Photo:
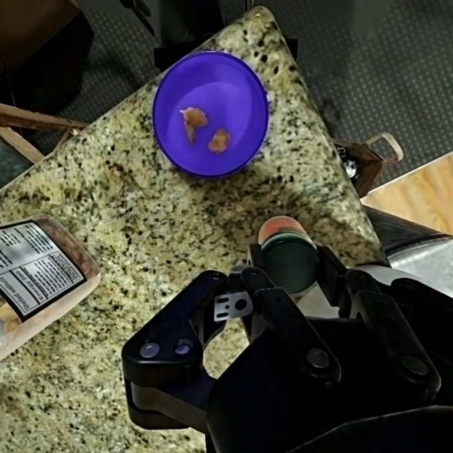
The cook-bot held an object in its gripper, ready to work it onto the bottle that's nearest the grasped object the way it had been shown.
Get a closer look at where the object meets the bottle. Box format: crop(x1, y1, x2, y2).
crop(180, 190, 340, 350)
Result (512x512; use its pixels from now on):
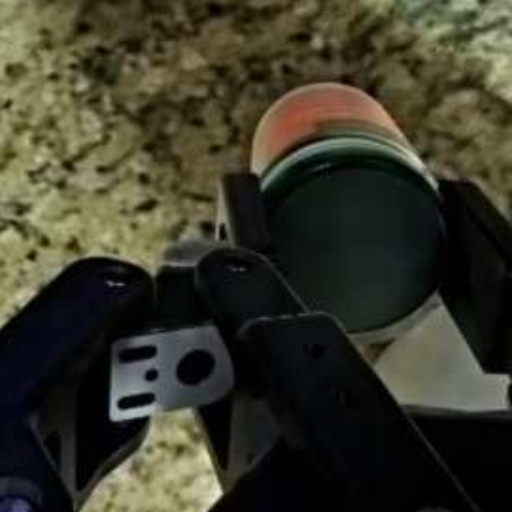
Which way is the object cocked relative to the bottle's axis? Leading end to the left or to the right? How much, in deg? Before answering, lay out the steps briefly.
Leading end at (339, 220)
10 mm back along its center line: (348, 242)
If it were straight, that would be at (344, 237)
The difference has a component of 2.5 px to the right
At about 5.14 px/mm, that's 2.5 / 5.14 = 0.5 mm
Its back end leans asin(0.5 / 10) = 3° that way, so its leading end points to the left
Final answer: 3° left
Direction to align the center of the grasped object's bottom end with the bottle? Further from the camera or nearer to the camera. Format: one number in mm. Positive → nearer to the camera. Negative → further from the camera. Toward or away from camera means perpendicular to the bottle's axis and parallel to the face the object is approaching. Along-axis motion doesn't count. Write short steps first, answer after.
Leading end at (339, 220), bottle at (360, 270)
Gap along the axis ≈ 13.5 mm
Pushed straight on, it lands at (333, 199)
Its miss has a component of 75.3 px nearer to the camera
Scale that way ≈ 4.14 px/mm
Offset = 75.3 / 4.14 = 18.2 mm
Final answer: -18.2
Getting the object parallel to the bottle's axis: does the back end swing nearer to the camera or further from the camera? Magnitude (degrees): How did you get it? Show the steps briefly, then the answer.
If it were straight, the object would be seen about 21° from end-on
It's seen about 28° from end-on
Its back end leans 28 - 21 = 7° further from the camera, so its leading end points nearer to the camera
Final answer: 7° nearer
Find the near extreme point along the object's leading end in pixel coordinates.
(314, 136)
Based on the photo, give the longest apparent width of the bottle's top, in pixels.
169
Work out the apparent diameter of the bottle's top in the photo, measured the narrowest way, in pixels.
150
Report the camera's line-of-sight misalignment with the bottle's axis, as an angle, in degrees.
24
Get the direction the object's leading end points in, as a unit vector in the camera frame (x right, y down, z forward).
[0.04, -0.33, 0.94]
